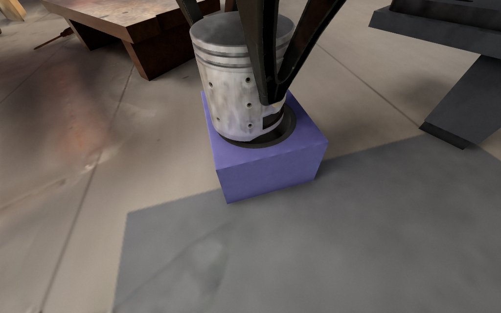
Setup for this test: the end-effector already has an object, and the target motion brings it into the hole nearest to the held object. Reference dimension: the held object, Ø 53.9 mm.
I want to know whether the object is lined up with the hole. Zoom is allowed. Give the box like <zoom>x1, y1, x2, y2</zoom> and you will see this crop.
<zoom>180, 0, 360, 180</zoom>
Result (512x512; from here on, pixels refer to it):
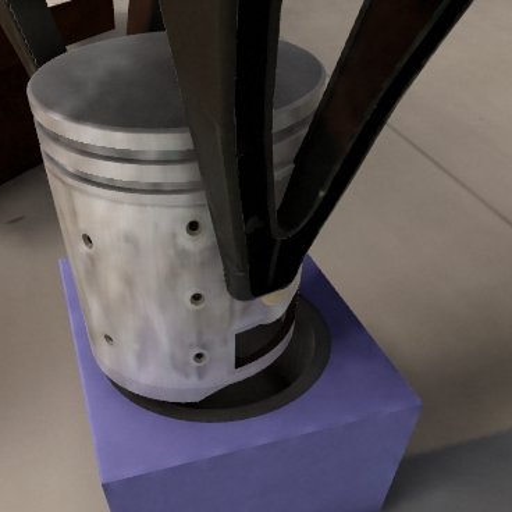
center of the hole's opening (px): (214,336)
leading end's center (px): (191,329)
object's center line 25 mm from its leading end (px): (186,243)
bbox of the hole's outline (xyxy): [115, 279, 314, 409]
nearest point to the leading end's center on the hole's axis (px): (213,325)
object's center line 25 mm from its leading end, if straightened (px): (184,242)
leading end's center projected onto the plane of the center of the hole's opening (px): (192,340)
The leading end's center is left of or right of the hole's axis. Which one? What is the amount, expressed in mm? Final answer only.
6 mm left
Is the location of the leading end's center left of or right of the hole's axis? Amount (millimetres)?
6 mm left
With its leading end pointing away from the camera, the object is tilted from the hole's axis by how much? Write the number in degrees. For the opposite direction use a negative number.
0
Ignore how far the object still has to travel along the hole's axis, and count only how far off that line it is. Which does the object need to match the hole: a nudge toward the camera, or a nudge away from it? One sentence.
It needs a nudge away from the camera.
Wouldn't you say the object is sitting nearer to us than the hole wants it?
Yes
